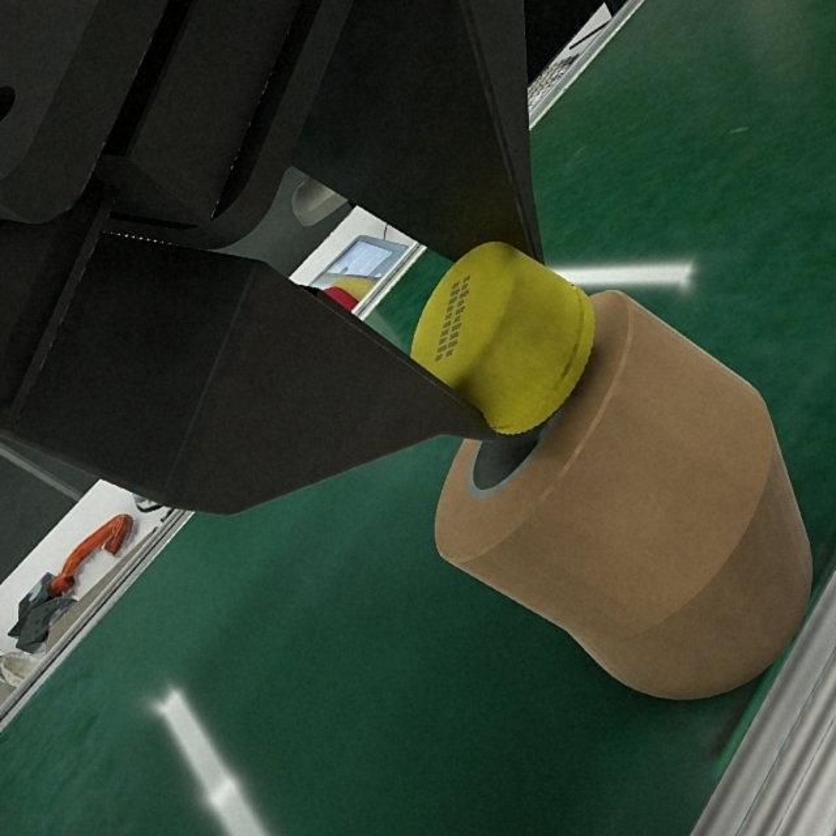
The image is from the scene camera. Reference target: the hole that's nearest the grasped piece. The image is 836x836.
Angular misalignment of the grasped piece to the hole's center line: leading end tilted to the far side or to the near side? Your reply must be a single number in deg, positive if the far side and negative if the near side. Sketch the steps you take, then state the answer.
If it were straight, the grasped piece would be seen about 74° from end-on
It's seen about 56° from end-on
Its back end leans 74 - 56 = 18° to the near side, so its leading end points to the far side
Answer: 18
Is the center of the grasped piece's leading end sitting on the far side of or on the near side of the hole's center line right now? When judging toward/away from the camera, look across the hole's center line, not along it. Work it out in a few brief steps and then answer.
Leading end at (532, 358), hole at (518, 420)
Gap along the axis ≈ 7.5 mm
Pushed straight in, it lands at (562, 379)
Its miss has a component of 12.5 px to the near side
Scale that way ≈ 1.56 px/mm
Offset = 12.5 / 1.56 = 8.0 mm
Answer: near side
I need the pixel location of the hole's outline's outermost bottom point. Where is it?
(474, 485)
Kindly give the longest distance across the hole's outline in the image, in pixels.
159
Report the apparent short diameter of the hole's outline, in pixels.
50
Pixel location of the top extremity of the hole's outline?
(564, 354)
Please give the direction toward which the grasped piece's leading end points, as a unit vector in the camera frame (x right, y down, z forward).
[0.82, 0.35, 0.45]
